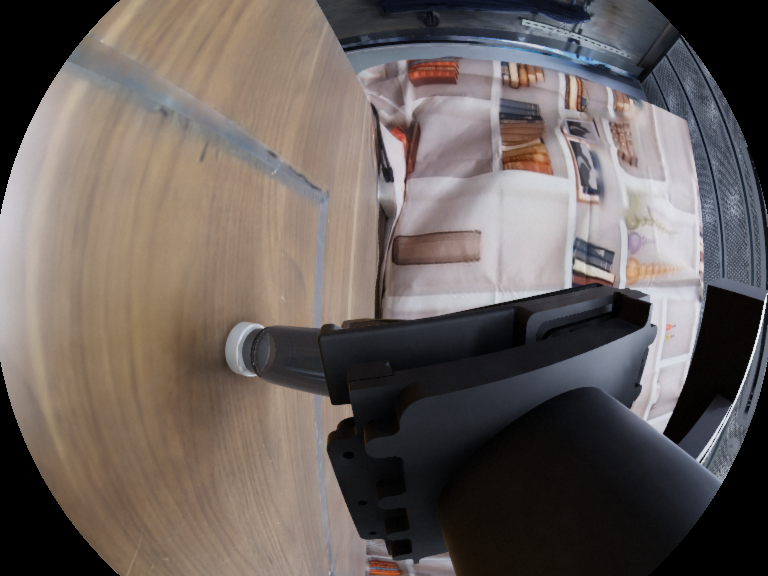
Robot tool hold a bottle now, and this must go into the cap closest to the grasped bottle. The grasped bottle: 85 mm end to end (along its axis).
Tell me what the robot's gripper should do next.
Swing the bottle's rear end 9° farther from the camera, pivoting on its leading end. Then push it straight in.
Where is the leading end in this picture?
(259, 351)
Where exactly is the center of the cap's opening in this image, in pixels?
(255, 350)
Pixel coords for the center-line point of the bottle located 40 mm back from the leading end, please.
(308, 359)
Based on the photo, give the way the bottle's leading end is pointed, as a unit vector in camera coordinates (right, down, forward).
[-0.93, 0.02, 0.36]
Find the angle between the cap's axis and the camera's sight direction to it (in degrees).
52°
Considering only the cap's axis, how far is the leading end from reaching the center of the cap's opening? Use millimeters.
4 mm
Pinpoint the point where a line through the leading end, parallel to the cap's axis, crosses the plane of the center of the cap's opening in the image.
(255, 350)
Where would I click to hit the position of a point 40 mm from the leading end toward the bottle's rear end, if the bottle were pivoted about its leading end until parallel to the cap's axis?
(313, 362)
